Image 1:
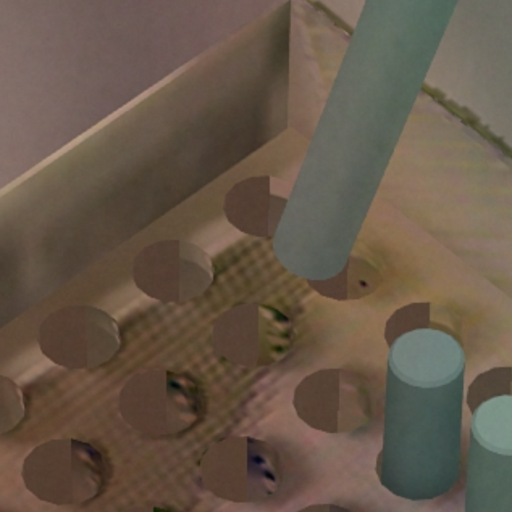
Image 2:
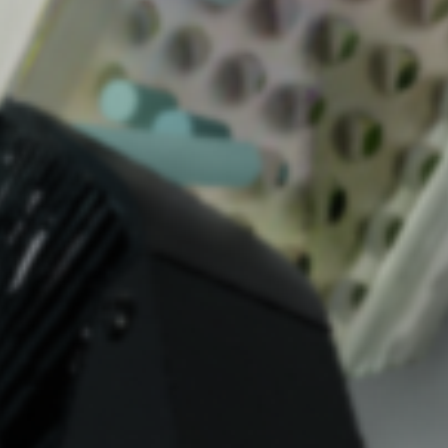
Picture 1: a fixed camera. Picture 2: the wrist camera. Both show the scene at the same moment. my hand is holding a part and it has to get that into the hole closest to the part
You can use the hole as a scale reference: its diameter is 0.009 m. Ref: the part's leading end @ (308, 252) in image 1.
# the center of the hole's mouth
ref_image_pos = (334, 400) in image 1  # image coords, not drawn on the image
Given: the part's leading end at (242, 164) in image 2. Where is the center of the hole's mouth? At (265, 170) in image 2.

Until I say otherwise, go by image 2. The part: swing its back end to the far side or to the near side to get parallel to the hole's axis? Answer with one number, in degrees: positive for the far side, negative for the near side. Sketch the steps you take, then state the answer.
Leading end at (242, 164)
20 mm back along its center line: (172, 159)
If it were straight, that would be at (198, 153)
The difference has a component of 24.9 px to the far side
At about 5.9 px/mm, that's 24.9 / 5.9 = 4.2 mm
Its back end leans asin(4.2 / 20) = 12° that way, so its leading end points to the near side
Answer: -12
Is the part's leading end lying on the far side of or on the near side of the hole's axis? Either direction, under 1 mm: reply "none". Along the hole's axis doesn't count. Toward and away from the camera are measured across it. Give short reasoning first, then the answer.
Image 2: leading end at (242, 164), hole at (265, 170)
Image 1: leading end at (308, 252), hole at (334, 400)
Let g be the gap along the axis, d the offset away from image 2's camera, and s the offset downward in image 2
s ≈ -0.2 mm
In image 2 it looks 4.0 mm out along the axis: 0.33 g + 0.94 d = 4.0
In image 1 it looks 15.2 mm out along the axis: 0.63 g - 0.38 d + 0.68 s = 15.2
Solving: g = 22.2 mm, d = -3.5 mm
Answer: near side
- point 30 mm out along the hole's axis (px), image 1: (341, 215)
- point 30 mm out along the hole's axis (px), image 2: (206, 156)
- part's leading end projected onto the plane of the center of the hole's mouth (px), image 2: (283, 173)
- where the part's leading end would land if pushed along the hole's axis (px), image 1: (304, 388)
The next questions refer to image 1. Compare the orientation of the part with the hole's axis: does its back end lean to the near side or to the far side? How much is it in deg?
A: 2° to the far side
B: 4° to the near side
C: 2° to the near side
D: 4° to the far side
C
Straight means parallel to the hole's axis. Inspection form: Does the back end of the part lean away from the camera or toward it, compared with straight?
The back end leans 2° toward the camera.
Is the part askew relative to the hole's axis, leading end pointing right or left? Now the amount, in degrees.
left, 13°
